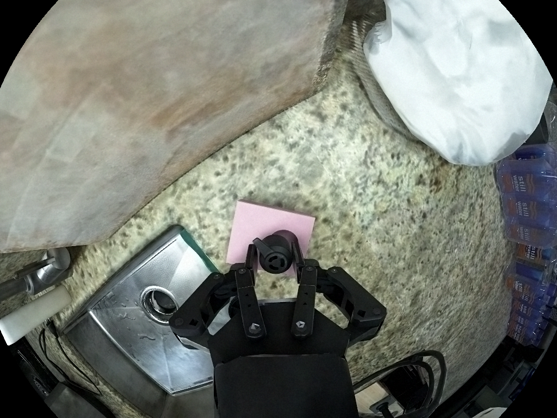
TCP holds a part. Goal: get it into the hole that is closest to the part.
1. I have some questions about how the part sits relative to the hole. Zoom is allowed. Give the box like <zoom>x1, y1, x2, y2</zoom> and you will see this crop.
<zoom>220, 190, 320, 290</zoom>
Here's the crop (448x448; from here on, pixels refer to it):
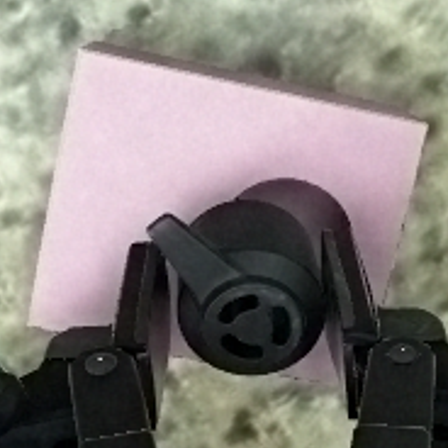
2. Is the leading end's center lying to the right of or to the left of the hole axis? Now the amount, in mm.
Left, 9.7 mm
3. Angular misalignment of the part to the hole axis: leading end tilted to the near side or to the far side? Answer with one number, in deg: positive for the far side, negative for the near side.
-8
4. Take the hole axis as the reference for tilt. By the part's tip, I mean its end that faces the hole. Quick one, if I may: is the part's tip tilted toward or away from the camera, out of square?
Toward
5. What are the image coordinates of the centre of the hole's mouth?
(285, 243)
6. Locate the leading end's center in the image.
(246, 260)
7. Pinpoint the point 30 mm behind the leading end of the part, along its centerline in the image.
(255, 323)
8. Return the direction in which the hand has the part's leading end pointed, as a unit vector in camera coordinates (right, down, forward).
[-0.08, -0.25, 0.97]
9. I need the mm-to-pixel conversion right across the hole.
4.3
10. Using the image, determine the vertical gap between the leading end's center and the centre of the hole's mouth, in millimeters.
5.7 mm
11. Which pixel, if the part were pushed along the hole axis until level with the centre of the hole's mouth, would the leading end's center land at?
(244, 253)
